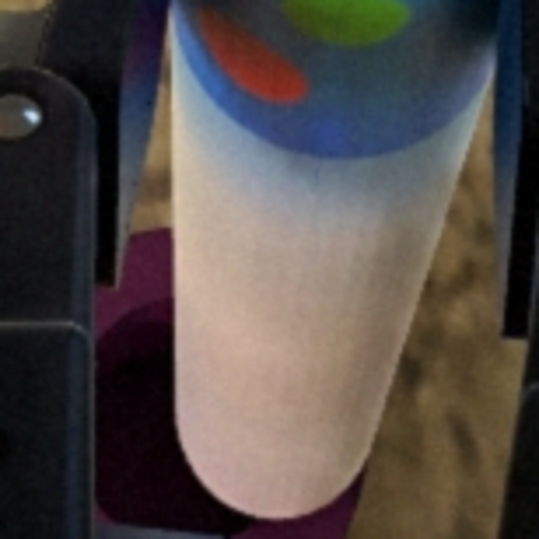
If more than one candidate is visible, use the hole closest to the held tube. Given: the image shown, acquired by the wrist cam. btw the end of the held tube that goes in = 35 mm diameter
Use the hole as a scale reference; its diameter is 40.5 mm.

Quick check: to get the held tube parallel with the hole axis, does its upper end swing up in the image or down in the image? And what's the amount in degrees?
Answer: Up, 1.7 deg

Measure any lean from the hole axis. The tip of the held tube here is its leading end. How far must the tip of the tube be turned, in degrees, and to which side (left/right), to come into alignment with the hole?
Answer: 5.5 degrees, left

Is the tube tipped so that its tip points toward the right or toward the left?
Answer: Its tip points toward the right.
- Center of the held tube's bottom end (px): [275, 406]
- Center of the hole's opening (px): [186, 417]
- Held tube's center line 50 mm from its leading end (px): [282, 325]
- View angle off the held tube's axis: 12.5 deg

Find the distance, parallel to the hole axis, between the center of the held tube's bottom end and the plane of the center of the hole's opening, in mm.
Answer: Hard to tell from nearly end-on: probably 0 to 25 mm. A look from the side would settle it.
